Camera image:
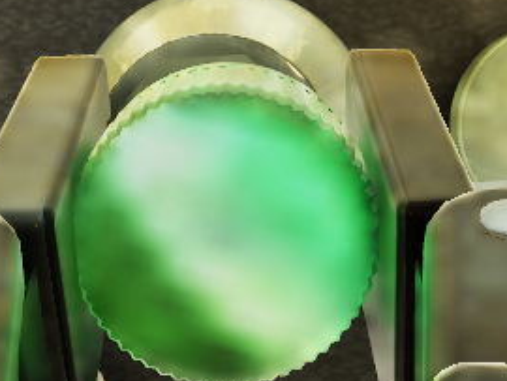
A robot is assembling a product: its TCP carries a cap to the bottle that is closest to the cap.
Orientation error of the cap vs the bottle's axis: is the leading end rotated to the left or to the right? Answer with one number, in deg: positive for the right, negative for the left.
0
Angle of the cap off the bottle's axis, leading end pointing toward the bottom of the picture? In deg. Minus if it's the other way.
-8
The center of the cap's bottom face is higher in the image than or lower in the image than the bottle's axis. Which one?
Lower
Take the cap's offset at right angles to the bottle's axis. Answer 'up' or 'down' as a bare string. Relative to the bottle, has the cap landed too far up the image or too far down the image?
down
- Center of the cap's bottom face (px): (228, 198)
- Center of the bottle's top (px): (209, 157)
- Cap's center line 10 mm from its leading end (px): (226, 224)
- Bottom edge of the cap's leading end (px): (229, 330)
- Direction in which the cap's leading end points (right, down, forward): [-0.02, -0.15, 0.99]
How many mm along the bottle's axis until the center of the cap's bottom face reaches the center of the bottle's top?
Hard to tell from nearly end-on: roughly 1 to 13 mm. A look from the side would help.
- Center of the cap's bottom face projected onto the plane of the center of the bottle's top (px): (229, 195)
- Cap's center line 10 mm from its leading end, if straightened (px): (226, 208)
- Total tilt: 8°
